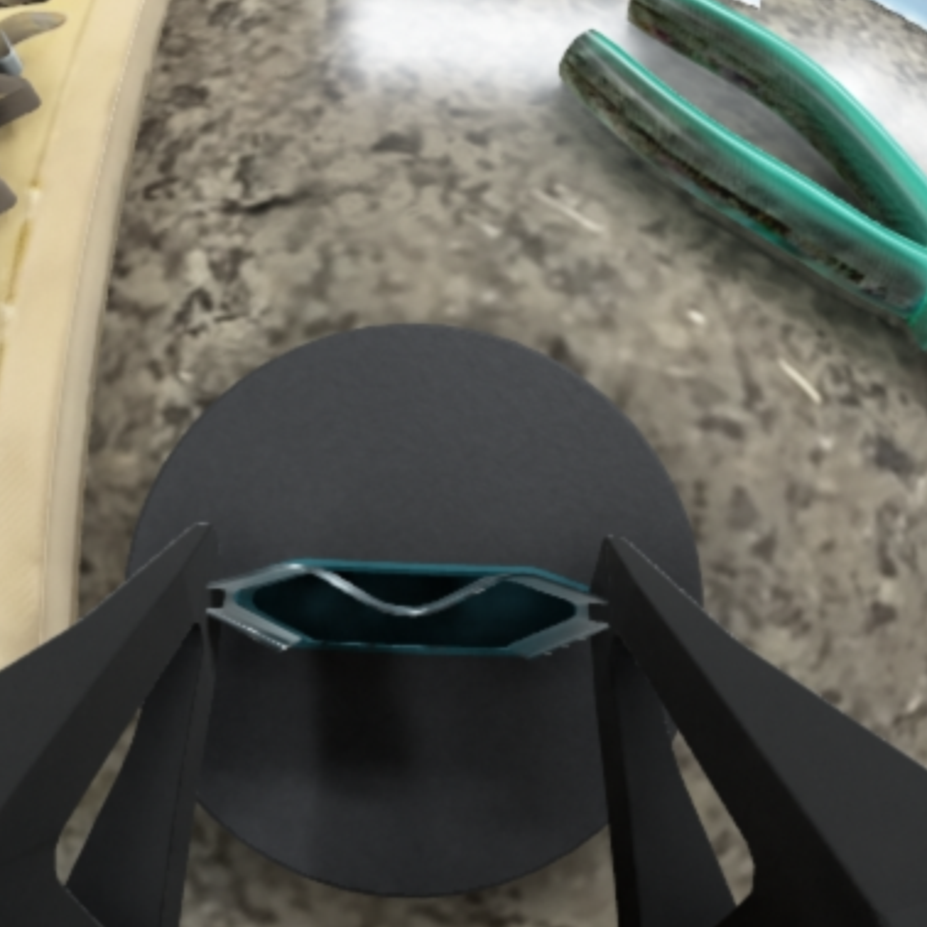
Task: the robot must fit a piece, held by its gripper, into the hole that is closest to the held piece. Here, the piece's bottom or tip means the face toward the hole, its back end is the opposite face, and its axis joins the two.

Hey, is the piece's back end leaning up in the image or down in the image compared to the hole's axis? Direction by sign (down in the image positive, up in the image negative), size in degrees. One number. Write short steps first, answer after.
Bottom at [405, 609]
20 mm back along its center line: [407, 613]
If it were straight, that would be at [405, 606]
The difference has a component of 6.7 px down in the image
At about 6.87 px/mm, that's 6.7 / 6.87 = 1.0 mm
Its back end leans asin(1.0 / 20) = 3° that way, so its bottom points up in the image
Answer: +3
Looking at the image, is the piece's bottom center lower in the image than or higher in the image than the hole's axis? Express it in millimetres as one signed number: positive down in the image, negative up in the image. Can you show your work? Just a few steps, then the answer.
Bottom at [405, 609], hole at [414, 608]
Gap along the axis ≈ 2.2 mm
Pushed straight in, it lands at [405, 609]
Its miss has a component of 1.5 px down in the image
Scale that way ≈ 5.72 px/mm
Offset = 1.5 / 5.72 = 0.3 mm
Answer: +0.3
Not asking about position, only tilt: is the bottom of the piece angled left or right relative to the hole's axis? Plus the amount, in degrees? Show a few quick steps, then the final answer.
Bottom at [405, 609]
20 mm back along its center line: [407, 613]
If it were straight, that would be at [405, 606]
The difference has a component of 1.1 px right
At about 6.94 px/mm, that's 1.1 / 6.94 = 0.2 mm
Its back end leans asin(0.2 / 20) = 1° that way, so its bottom points left
Answer: 1° left
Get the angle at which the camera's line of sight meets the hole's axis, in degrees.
1
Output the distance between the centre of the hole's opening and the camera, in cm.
13.3 cm
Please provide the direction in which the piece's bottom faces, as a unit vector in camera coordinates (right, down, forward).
[-0.03, 0.21, 0.98]
